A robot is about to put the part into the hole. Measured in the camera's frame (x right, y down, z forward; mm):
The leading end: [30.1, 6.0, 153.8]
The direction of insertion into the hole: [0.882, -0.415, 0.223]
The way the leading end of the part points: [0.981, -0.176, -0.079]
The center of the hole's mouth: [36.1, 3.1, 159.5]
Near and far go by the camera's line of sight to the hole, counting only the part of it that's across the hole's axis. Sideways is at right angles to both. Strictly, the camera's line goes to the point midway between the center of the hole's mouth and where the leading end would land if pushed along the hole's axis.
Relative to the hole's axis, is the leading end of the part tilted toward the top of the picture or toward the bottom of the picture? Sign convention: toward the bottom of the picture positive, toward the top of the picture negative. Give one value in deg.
17
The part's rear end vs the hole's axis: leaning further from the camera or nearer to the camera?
Further
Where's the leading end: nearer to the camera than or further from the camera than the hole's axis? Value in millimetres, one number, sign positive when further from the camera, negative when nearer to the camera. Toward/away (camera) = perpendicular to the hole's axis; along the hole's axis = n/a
-4.0
